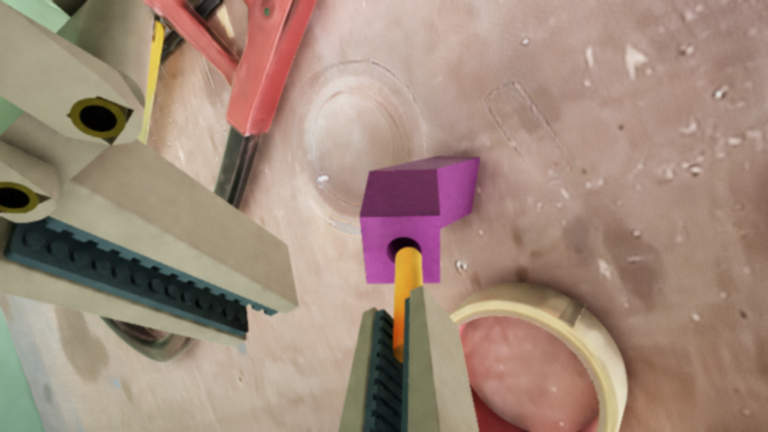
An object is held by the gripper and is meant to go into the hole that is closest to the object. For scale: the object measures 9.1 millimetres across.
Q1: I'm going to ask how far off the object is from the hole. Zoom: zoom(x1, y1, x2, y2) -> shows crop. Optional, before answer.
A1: zoom(350, 200, 450, 300)
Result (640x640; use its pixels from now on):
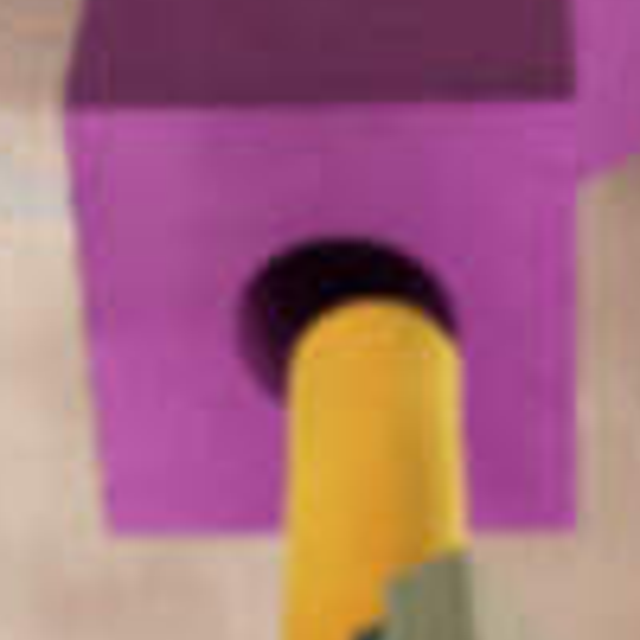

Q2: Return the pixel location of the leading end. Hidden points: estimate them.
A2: (375, 339)

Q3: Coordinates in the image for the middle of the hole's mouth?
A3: (344, 331)

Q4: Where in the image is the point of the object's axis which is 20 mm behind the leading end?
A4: (375, 596)

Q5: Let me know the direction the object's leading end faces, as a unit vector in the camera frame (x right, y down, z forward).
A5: [0.04, -0.57, 0.82]

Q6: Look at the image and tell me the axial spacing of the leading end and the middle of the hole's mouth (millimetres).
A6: 5 mm

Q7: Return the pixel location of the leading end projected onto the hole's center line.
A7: (342, 382)

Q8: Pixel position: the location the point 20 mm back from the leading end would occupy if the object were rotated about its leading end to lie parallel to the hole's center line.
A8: (367, 575)

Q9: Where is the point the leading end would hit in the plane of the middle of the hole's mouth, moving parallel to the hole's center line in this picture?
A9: (376, 289)

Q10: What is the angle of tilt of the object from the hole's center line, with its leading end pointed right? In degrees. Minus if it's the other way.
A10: -1

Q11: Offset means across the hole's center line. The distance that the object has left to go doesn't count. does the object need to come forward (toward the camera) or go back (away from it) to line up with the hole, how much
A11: back, 3 mm

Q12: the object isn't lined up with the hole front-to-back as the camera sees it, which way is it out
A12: forward, toward the camera

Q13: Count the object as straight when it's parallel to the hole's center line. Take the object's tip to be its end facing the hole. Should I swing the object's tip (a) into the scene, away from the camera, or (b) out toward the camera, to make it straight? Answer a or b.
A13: a

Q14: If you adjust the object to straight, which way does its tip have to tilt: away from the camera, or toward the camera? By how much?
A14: Away from the camera, 4 degrees

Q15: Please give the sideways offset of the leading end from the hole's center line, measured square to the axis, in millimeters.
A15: 3 mm
